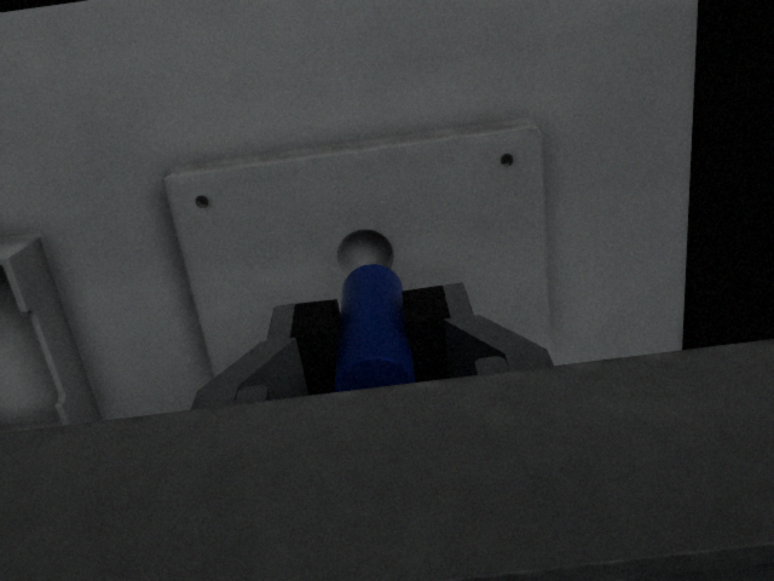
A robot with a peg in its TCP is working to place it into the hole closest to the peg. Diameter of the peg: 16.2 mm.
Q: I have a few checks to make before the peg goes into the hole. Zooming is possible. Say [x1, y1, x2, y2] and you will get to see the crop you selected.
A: [240, 200, 490, 450]
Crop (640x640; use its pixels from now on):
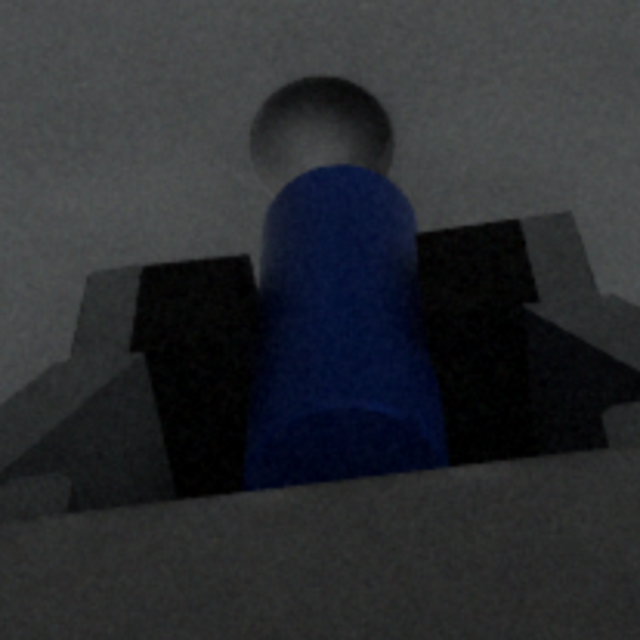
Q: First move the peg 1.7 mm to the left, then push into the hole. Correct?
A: Not yet. Tilt the peg's tail end 2° toward the viewer, pivoting on its leading end. Then make that move, and guide it straight in.
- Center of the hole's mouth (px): (321, 146)
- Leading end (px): (340, 235)
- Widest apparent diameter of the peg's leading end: 156 px
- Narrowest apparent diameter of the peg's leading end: 142 px
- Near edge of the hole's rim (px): (318, 77)
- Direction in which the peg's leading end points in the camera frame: [-0.03, -0.40, 0.91]
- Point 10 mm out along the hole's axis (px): (322, 174)
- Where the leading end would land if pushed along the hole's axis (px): (335, 148)
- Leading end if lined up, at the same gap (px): (324, 233)
